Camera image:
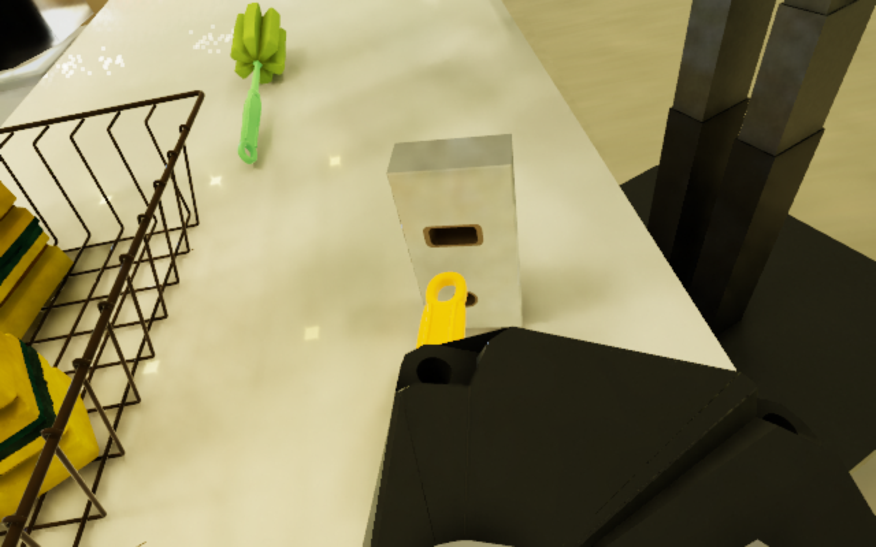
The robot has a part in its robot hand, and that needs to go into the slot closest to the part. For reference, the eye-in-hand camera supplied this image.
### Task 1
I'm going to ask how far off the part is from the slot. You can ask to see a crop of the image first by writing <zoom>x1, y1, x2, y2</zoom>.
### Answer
<zoom>390, 220, 540, 370</zoom>
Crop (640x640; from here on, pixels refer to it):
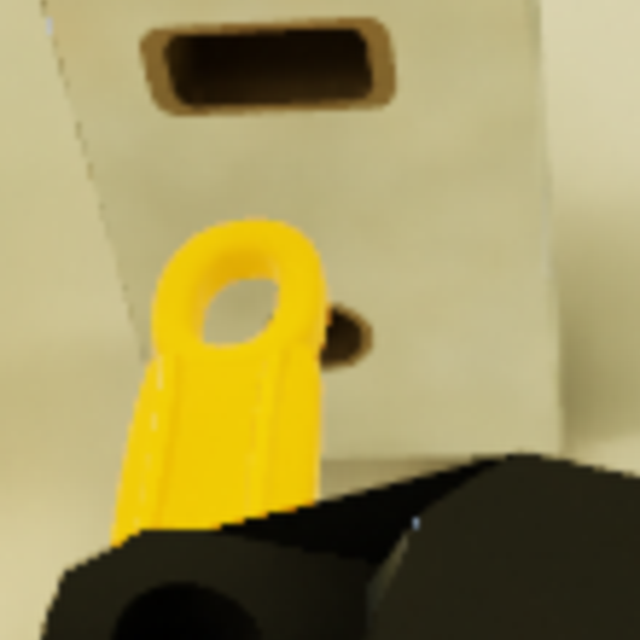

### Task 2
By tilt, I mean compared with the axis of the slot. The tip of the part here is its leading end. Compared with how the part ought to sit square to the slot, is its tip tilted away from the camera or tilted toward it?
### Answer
Away from the camera

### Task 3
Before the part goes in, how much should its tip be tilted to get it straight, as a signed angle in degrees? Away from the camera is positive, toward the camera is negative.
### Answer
-7°

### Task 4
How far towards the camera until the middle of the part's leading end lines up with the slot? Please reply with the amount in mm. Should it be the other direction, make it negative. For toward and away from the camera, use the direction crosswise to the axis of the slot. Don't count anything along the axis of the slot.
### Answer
4.5

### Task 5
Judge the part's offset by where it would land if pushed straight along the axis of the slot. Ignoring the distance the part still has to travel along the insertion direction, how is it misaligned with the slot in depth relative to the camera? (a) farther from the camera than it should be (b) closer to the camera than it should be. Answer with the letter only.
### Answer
a
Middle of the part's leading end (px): (249, 235)
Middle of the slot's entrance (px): (268, 68)
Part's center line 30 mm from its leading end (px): (223, 440)
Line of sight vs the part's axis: 42°
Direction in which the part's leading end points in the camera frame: [0.10, -0.66, 0.75]
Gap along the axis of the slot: 21.1 mm
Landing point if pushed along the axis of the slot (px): (265, 96)
